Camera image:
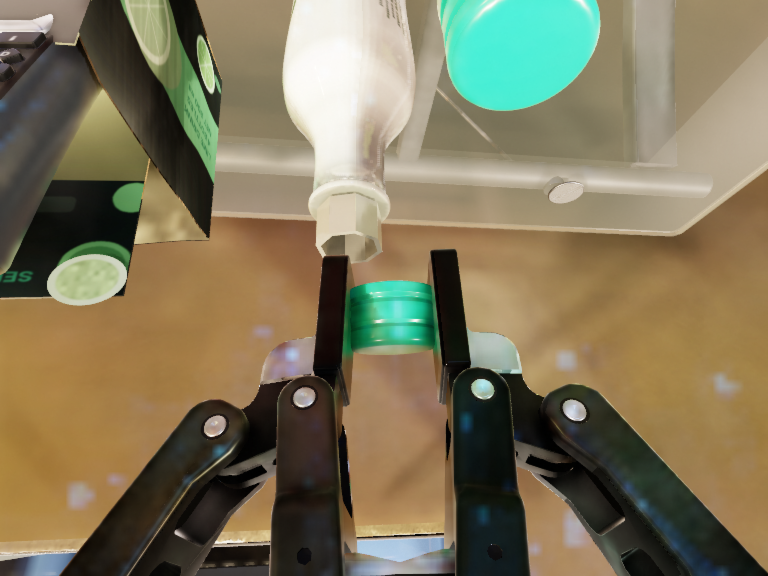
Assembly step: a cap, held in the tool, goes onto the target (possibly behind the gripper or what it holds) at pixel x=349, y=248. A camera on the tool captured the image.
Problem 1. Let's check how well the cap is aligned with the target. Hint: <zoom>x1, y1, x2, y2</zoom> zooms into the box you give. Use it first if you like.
<zoom>280, 180, 490, 390</zoom>
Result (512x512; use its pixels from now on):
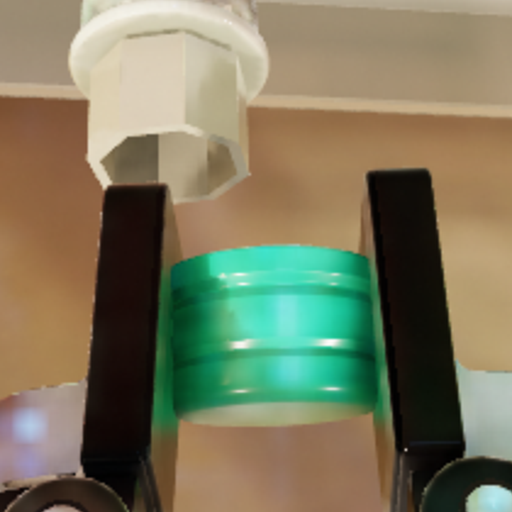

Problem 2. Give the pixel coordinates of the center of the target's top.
[168, 167]

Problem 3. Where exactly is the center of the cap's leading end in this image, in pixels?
[270, 273]

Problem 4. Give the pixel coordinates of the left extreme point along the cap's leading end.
[161, 276]

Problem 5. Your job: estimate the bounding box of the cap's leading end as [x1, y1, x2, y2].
[162, 243, 378, 297]

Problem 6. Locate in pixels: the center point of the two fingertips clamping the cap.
[269, 234]

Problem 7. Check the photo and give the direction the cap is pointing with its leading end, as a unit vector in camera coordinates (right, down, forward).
[-0.04, -0.97, 0.26]

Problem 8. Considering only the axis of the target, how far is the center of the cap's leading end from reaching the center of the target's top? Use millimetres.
15.9 mm

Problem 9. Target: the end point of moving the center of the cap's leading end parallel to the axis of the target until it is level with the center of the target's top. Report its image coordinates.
[265, 156]

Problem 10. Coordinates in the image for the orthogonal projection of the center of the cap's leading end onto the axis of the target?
[168, 283]

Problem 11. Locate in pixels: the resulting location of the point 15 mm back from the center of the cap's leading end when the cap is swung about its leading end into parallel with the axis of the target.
[275, 394]

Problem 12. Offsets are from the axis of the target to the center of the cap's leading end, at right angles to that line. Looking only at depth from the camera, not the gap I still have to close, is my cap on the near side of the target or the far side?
It's on the near side.

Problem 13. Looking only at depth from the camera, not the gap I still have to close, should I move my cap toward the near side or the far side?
Toward the far side.

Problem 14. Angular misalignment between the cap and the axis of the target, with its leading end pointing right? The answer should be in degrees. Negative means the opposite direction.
-1

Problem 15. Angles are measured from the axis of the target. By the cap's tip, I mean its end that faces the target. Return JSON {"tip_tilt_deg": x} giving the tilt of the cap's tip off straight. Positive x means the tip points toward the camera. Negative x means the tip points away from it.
{"tip_tilt_deg": 10}

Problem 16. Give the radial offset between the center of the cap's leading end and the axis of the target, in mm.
12.3 mm
